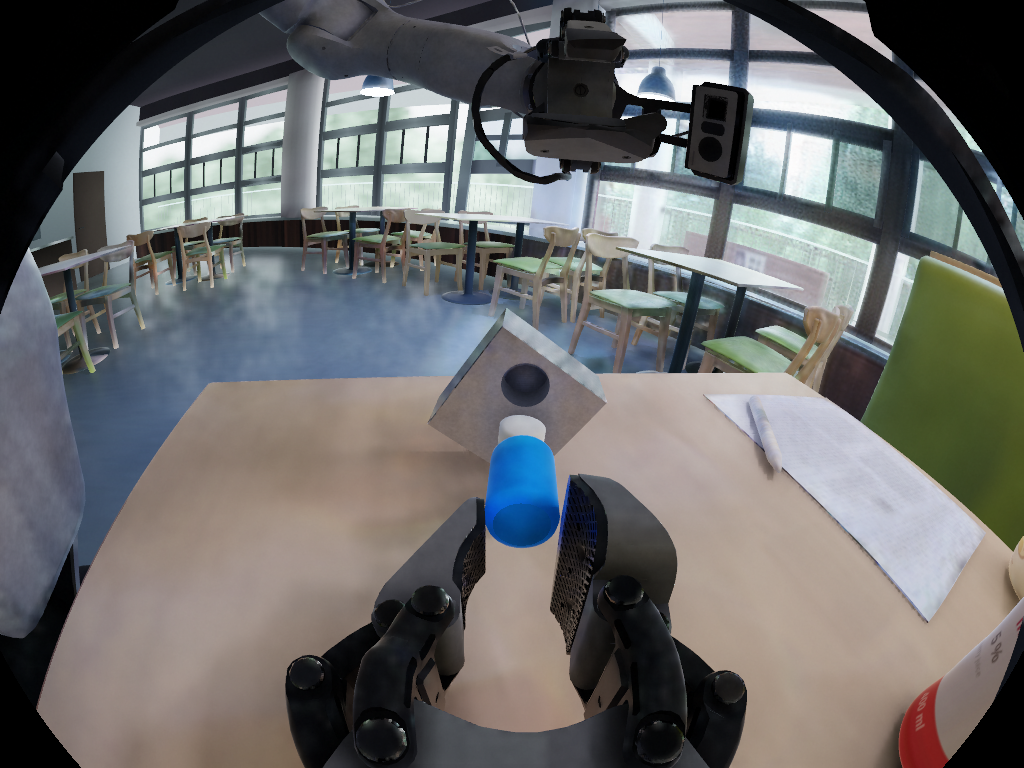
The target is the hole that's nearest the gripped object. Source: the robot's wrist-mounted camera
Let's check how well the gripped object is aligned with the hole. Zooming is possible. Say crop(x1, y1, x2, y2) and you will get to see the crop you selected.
crop(360, 280, 660, 580)
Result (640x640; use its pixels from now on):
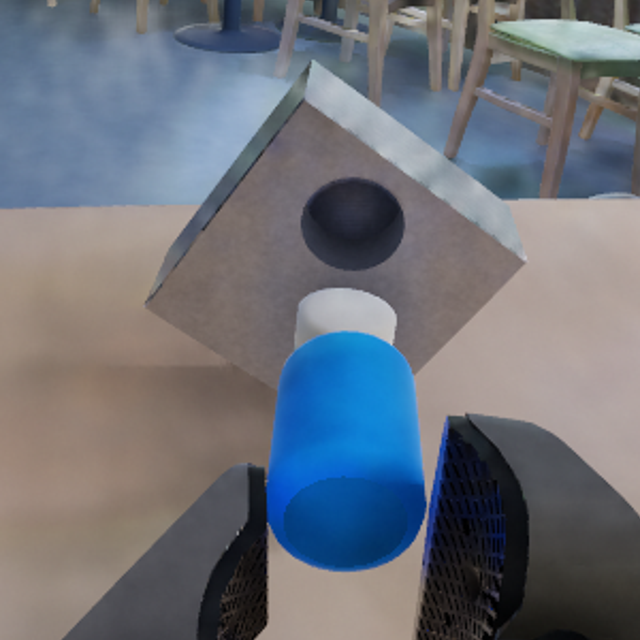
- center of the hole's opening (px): (352, 225)
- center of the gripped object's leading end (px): (346, 389)
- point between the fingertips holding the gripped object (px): (347, 483)
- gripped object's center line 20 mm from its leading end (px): (346, 457)
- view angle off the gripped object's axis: 33°
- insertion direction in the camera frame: [0.05, -0.44, 0.90]
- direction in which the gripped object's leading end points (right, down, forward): [0.03, -0.38, 0.93]
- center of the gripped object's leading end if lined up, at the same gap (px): (346, 381)
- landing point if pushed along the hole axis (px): (353, 232)
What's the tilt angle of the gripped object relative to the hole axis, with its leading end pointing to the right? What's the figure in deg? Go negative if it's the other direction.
-1
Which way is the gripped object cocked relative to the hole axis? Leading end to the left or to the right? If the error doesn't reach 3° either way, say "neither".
neither
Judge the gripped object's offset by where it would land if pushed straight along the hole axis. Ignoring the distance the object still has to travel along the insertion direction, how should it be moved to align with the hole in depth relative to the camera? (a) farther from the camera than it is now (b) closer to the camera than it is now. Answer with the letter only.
b
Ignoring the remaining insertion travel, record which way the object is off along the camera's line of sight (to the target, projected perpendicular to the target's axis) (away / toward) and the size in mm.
Away, 1.9 mm
